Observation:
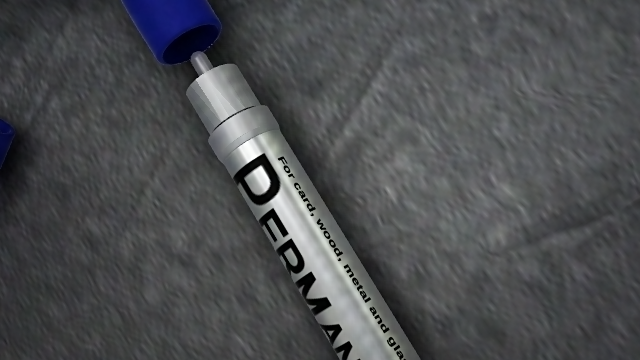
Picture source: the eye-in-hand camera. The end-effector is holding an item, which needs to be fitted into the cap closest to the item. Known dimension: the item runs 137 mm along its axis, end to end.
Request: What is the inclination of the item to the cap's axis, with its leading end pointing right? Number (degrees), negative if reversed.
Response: 1
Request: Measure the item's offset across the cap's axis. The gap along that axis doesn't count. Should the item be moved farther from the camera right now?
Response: Yes
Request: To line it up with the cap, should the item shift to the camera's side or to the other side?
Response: the other side
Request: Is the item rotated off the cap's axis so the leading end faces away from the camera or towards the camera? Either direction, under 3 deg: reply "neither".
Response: neither
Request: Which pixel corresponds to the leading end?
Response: [195, 52]
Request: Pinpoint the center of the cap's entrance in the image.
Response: [190, 44]
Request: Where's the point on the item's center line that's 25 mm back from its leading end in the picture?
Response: [251, 146]
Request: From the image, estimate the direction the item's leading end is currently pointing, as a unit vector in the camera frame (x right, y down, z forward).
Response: [-0.52, -0.84, 0.16]
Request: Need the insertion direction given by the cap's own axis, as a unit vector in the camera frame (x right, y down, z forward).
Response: [-0.53, -0.84, 0.14]
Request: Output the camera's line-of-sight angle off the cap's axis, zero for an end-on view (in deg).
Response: 67
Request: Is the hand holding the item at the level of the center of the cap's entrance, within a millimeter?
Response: No
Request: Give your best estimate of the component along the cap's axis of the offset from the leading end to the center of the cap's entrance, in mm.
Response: 2.8
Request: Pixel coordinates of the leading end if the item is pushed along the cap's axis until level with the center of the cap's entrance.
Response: [188, 42]
